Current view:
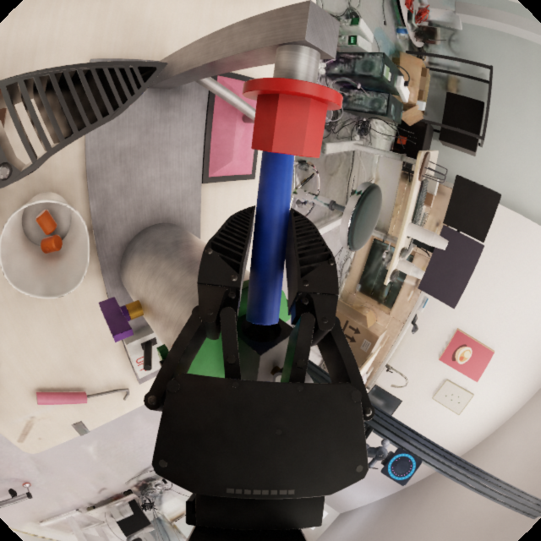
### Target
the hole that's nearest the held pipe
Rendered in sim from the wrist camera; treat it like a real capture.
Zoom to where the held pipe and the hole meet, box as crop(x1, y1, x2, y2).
crop(180, 210, 380, 410)
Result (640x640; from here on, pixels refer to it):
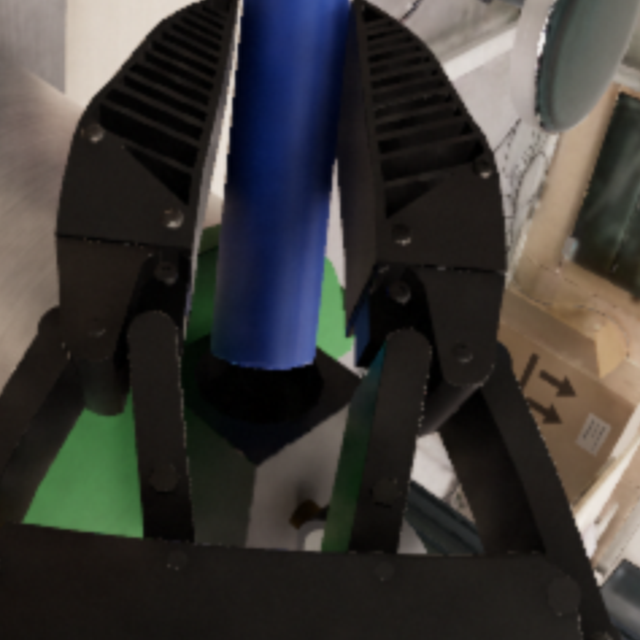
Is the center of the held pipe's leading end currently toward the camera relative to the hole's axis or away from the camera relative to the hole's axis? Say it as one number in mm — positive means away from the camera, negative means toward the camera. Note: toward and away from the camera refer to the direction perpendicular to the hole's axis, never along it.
-4.5
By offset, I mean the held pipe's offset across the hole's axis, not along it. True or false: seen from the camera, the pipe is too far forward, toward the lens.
True
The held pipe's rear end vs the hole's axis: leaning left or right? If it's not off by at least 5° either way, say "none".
none
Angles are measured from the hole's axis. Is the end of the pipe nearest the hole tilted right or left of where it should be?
right
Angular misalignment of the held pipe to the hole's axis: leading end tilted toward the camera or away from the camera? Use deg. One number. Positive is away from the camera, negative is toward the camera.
-26.1
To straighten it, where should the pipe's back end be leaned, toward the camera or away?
It should be leaned toward the camera.
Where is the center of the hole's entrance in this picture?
x=259, y=377
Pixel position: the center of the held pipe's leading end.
x=261, y=354
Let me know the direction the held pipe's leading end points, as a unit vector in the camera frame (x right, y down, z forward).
[-0.10, 0.99, 0.07]
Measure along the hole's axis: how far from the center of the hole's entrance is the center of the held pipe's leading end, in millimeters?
11.0 mm
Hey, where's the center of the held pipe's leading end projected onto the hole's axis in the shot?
x=264, y=341
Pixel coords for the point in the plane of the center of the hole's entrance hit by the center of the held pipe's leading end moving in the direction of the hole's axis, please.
x=256, y=390
